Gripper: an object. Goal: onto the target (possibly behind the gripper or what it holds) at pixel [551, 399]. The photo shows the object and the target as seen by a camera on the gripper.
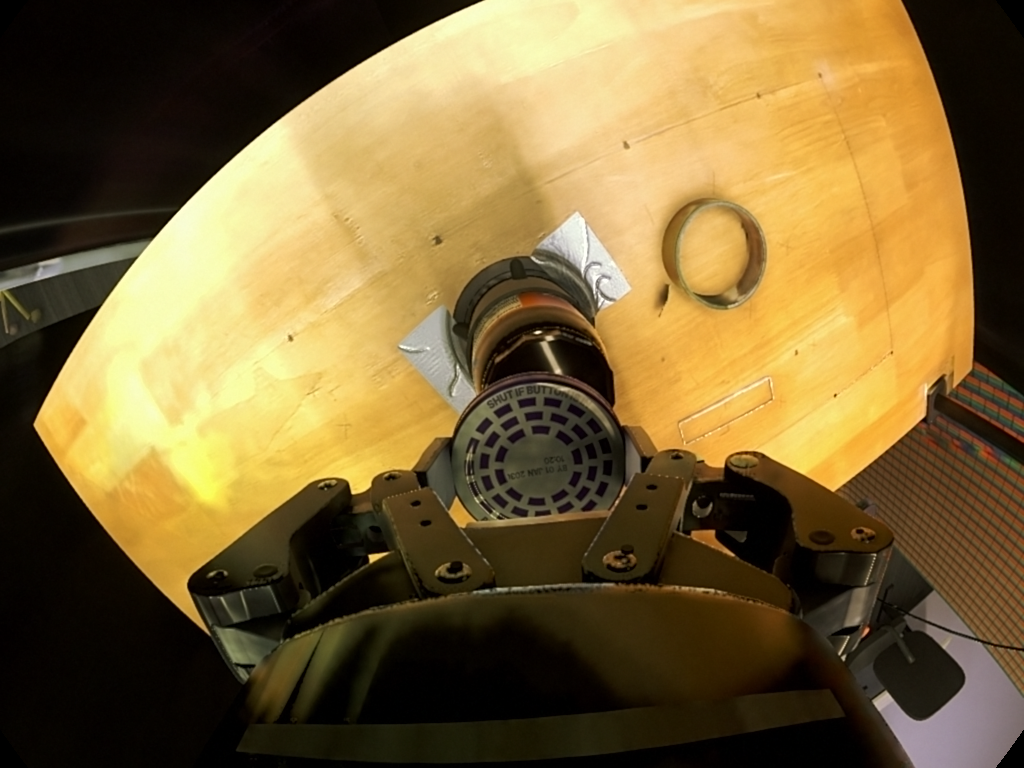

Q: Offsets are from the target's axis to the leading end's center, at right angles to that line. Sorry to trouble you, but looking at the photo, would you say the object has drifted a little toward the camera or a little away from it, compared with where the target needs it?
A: away
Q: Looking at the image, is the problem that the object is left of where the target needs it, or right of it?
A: It's left of it.
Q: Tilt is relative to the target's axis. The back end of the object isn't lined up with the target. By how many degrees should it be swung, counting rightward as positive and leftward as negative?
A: +3°
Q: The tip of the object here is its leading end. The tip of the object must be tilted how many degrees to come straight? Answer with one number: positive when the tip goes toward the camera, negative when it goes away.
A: +10°
